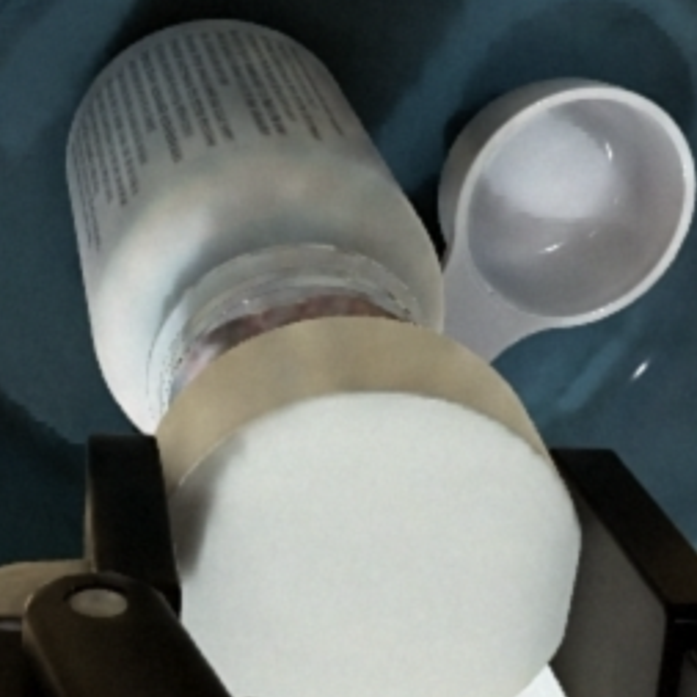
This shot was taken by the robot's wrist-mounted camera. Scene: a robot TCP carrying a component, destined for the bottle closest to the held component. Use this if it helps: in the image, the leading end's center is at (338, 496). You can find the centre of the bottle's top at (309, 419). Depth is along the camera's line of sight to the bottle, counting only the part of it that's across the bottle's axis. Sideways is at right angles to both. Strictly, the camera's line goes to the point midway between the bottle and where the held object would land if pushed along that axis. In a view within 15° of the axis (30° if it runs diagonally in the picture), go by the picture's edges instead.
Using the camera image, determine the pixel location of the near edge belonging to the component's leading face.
(277, 326)
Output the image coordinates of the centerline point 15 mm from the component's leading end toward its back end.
(361, 574)
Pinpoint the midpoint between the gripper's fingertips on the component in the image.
(336, 517)
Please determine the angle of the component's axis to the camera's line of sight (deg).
32.4°
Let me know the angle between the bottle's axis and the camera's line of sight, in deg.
35.8°
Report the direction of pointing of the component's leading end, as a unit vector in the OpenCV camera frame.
[0.02, -0.38, 0.92]
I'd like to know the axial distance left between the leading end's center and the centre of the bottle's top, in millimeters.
28.0 mm
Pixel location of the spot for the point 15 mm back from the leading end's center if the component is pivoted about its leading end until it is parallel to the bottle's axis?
(371, 585)
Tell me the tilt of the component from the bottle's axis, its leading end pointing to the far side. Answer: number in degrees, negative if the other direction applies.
6.3
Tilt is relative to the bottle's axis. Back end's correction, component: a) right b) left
a
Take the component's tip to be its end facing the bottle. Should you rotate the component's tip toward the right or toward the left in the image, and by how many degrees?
Toward the left, 2.4°
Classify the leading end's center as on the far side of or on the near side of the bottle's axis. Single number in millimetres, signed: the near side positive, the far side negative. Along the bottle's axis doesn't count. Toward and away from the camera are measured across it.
9.2
